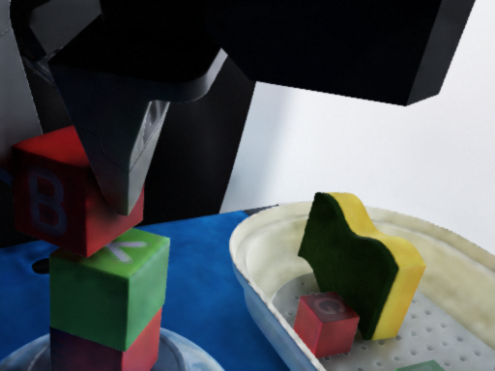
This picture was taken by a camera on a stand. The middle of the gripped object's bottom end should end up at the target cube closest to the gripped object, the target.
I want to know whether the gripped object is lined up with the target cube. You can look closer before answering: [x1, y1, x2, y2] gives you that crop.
[0, 90, 280, 370]
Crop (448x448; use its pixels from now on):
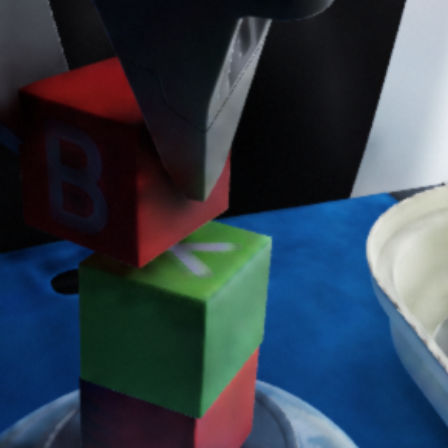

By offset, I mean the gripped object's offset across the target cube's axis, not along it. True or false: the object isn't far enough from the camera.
False

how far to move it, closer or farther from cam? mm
closer, 5.6 mm

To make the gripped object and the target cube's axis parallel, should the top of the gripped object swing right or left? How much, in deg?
1 degree right

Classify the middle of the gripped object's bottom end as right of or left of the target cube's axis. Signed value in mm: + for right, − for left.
-10.4

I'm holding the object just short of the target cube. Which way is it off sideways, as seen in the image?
Left.

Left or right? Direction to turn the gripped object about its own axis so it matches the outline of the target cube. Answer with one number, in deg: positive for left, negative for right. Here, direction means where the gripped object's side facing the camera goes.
-7

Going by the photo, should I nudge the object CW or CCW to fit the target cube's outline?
Nudge it 7° CCW.

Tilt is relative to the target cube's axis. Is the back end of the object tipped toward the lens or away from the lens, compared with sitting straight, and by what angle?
Toward the lens, 2°

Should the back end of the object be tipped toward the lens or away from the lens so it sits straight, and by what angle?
Away from the lens, 2°

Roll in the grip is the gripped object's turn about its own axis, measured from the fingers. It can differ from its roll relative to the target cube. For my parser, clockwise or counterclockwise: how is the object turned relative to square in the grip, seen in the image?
clockwise

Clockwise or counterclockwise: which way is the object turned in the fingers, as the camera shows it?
clockwise

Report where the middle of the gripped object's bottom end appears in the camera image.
[131, 216]

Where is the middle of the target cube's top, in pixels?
[181, 248]

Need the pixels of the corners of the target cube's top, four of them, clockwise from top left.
[76, 262], [159, 204], [273, 236], [208, 302]

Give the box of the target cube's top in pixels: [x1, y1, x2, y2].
[76, 204, 273, 302]

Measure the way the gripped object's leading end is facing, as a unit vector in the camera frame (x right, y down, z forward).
[-0.13, 0.90, 0.41]

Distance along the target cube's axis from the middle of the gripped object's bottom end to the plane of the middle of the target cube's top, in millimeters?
4.7 mm

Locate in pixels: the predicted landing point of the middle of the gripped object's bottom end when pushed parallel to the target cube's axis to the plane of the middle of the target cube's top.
[131, 236]

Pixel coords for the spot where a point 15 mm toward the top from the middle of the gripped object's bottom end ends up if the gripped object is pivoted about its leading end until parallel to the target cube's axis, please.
[132, 152]

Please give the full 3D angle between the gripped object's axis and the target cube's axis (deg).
2
